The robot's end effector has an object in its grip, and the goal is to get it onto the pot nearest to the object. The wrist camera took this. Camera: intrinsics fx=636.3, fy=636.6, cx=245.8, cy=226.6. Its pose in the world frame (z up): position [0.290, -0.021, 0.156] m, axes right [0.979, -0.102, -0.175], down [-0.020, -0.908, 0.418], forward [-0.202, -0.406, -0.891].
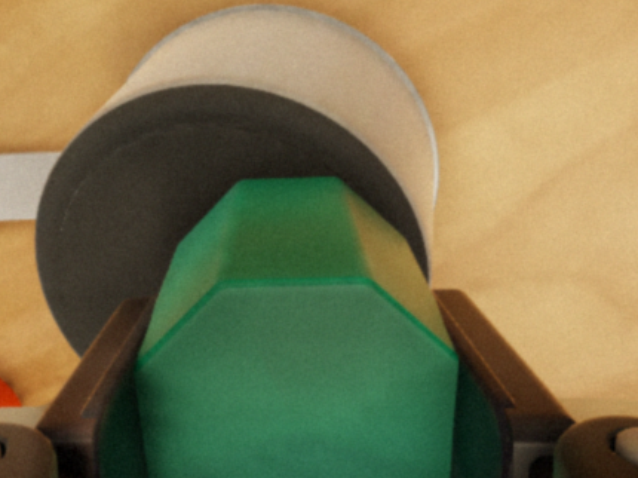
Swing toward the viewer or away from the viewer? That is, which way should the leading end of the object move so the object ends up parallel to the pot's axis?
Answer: toward
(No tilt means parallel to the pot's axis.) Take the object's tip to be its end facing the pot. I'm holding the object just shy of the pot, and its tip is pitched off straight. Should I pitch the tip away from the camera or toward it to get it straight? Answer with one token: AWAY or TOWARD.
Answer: TOWARD
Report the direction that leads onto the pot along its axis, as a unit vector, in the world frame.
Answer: [0.00, 0.00, -1.00]
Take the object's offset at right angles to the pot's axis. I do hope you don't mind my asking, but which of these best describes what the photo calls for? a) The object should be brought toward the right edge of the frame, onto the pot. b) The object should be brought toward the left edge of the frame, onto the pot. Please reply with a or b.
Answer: b
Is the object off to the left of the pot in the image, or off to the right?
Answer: It's off to the right.
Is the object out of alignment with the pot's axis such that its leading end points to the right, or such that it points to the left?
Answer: left
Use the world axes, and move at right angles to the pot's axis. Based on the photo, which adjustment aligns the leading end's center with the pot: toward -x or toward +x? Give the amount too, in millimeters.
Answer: -x, 13.8 mm
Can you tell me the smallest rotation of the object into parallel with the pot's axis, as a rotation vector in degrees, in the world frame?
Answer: [4, -8, 0]
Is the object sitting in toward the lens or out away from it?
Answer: in
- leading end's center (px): (290, 284)
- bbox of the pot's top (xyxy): [57, 125, 393, 426]
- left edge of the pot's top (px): (56, 238)
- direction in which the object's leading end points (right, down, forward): [0.05, -0.35, 0.93]
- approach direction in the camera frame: [0.18, -0.42, 0.89]
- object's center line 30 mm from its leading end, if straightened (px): (263, 403)
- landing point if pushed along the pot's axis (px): (292, 273)
